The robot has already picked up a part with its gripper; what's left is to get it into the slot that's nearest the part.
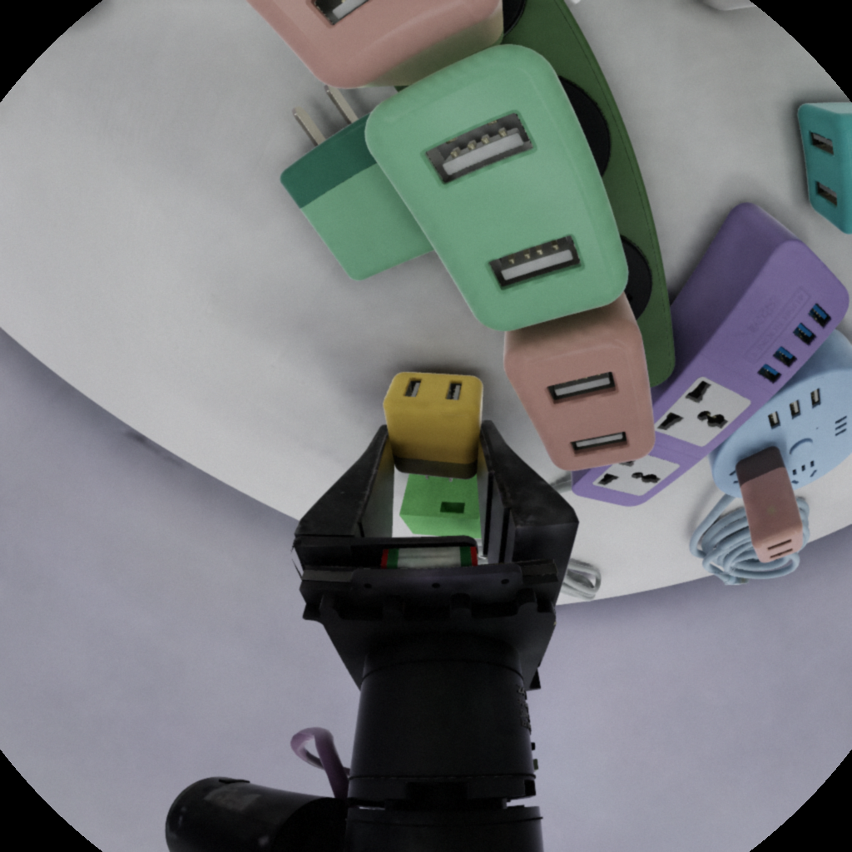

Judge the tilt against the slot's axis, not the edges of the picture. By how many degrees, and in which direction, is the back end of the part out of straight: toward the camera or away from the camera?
2.7°, away from the camera
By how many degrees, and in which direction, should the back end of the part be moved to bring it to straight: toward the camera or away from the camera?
2.7°, toward the camera
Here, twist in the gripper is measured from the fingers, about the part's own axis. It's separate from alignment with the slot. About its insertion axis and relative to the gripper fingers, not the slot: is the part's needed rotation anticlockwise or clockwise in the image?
anticlockwise
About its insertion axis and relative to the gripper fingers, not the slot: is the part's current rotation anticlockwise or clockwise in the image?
clockwise
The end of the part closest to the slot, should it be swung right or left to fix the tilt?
It should be swung right.
